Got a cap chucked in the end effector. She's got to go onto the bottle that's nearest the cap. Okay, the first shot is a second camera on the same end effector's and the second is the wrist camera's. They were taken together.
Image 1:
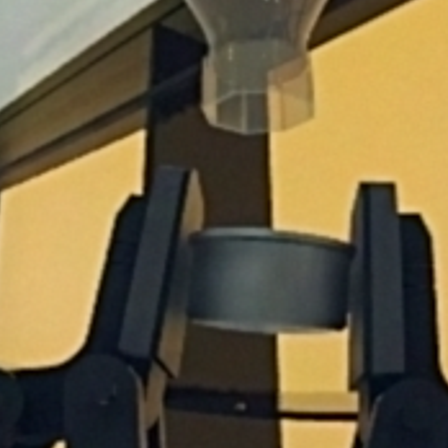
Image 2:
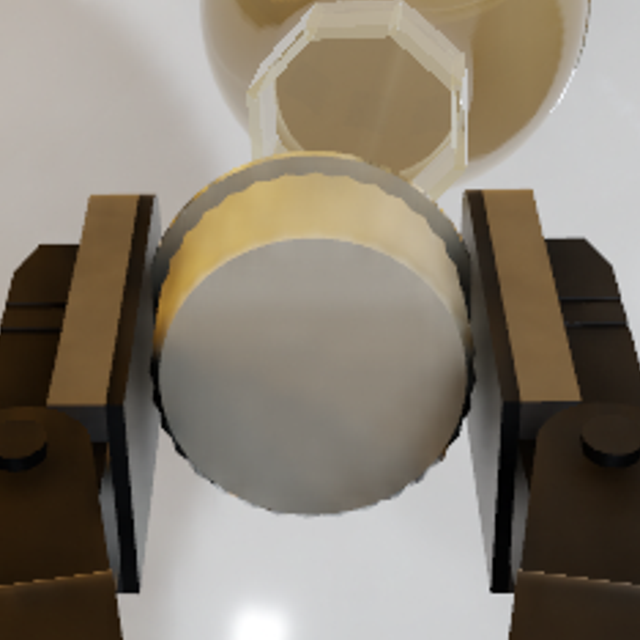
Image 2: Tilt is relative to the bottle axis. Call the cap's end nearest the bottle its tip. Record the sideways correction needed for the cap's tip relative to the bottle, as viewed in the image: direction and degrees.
Right, 7°
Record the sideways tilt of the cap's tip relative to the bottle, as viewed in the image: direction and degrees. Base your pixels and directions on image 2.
Left, 7°
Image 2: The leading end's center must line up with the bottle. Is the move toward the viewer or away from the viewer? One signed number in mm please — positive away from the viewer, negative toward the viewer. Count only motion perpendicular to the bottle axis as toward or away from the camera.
-8.4
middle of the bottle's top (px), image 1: (260, 113)
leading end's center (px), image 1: (272, 247)
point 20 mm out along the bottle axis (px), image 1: (262, 199)
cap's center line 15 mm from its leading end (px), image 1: (266, 323)
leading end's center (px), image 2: (311, 308)
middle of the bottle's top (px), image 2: (355, 131)
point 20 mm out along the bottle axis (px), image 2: (339, 190)
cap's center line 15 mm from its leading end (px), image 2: (312, 375)
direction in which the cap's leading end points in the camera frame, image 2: [0.04, -0.38, 0.92]
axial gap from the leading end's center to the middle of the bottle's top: 32.1 mm
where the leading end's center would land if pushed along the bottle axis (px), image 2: (341, 198)
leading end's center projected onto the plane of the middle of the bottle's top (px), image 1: (266, 98)
